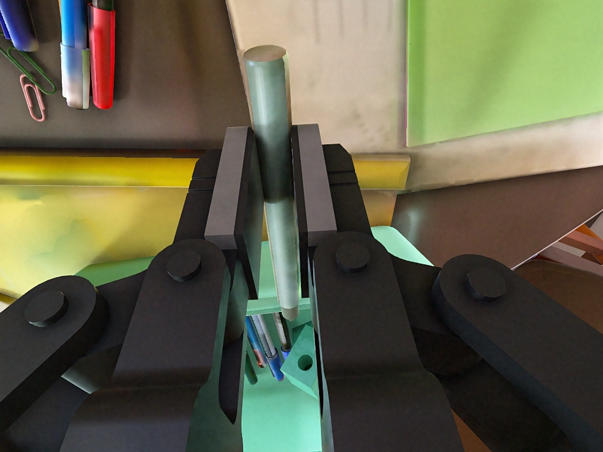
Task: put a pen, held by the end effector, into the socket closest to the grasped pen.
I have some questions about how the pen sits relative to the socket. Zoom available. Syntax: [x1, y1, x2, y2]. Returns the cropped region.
[230, 270, 370, 410]
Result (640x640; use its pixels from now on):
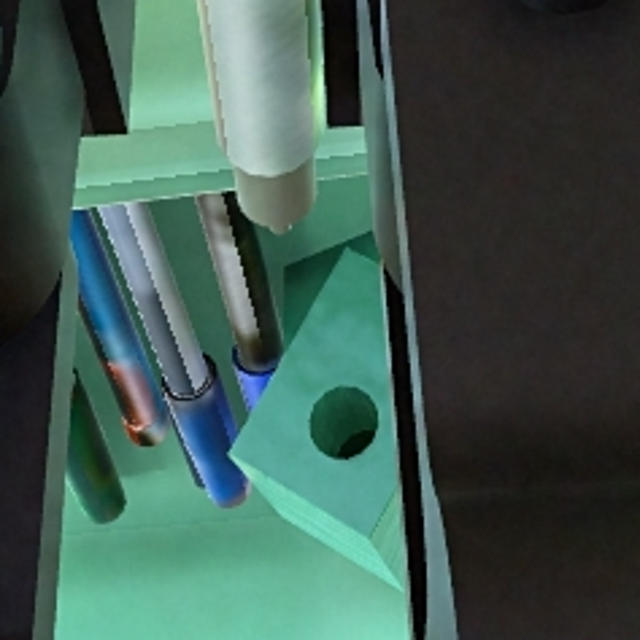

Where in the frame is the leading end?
(280,228)

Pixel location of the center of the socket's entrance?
(343,422)

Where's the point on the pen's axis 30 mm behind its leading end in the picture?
(263,60)

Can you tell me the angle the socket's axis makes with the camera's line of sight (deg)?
15.4°

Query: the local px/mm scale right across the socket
6.8

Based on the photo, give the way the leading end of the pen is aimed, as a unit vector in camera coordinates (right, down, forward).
[0.02, 0.68, 0.73]

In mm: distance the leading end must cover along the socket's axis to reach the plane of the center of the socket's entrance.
87 mm

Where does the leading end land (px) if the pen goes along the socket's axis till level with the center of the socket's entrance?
(383,437)

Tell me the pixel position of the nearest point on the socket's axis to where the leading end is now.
(224,209)

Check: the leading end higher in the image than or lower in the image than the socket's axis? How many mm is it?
lower, 2 mm

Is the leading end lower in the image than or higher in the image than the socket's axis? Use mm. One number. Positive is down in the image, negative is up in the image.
+2

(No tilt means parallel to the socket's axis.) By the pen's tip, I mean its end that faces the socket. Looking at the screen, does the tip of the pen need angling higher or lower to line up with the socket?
Higher

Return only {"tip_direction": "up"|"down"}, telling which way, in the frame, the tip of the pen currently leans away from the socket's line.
{"tip_direction": "down"}
